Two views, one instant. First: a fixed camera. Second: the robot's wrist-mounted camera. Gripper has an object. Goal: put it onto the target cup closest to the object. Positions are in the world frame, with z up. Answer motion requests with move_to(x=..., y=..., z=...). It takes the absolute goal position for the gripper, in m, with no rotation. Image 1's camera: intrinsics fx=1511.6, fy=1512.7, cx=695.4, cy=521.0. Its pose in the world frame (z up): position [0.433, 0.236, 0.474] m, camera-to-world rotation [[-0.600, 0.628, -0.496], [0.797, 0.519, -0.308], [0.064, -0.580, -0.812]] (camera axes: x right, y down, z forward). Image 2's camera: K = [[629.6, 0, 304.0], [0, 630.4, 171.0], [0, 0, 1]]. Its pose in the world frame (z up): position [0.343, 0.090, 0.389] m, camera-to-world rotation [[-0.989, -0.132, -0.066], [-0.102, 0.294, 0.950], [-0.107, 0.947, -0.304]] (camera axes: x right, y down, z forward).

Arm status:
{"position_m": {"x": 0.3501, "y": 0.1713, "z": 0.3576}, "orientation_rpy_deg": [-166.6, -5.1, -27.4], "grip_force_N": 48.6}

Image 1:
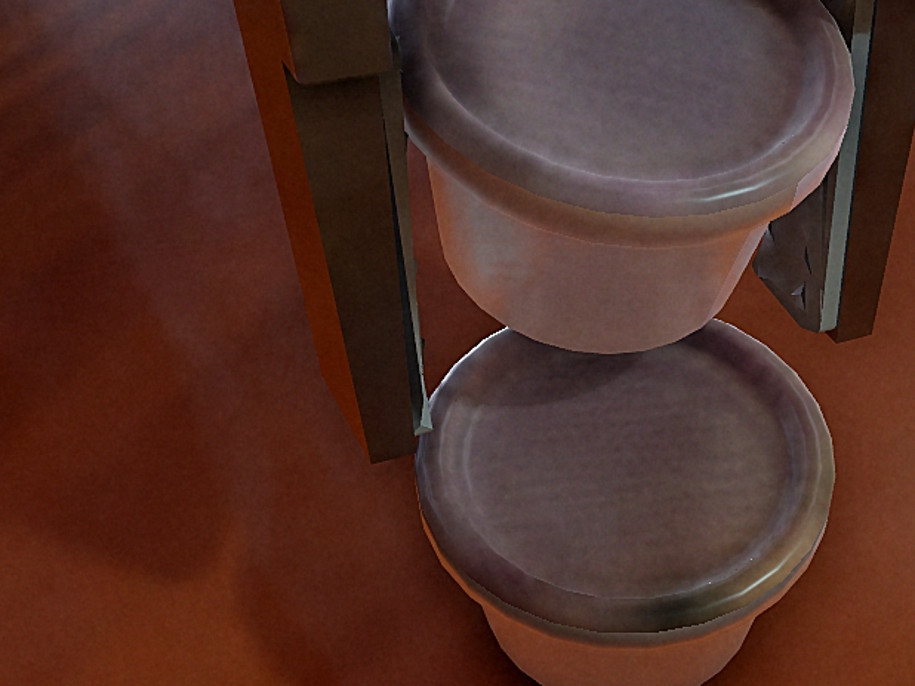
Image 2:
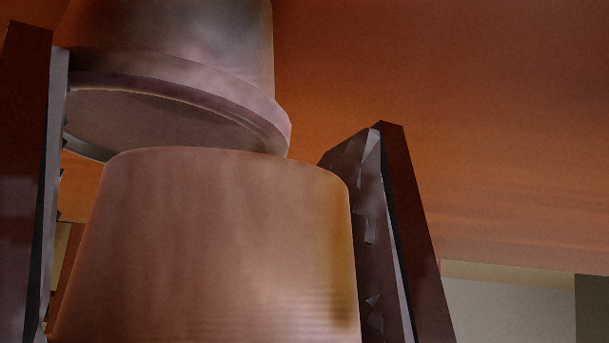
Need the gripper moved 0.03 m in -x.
move_to(x=0.3201, y=0.1713, z=0.3576)
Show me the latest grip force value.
48.6 N
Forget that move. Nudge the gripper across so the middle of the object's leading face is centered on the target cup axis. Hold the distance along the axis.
move_to(x=0.3630, y=0.1864, z=0.3576)
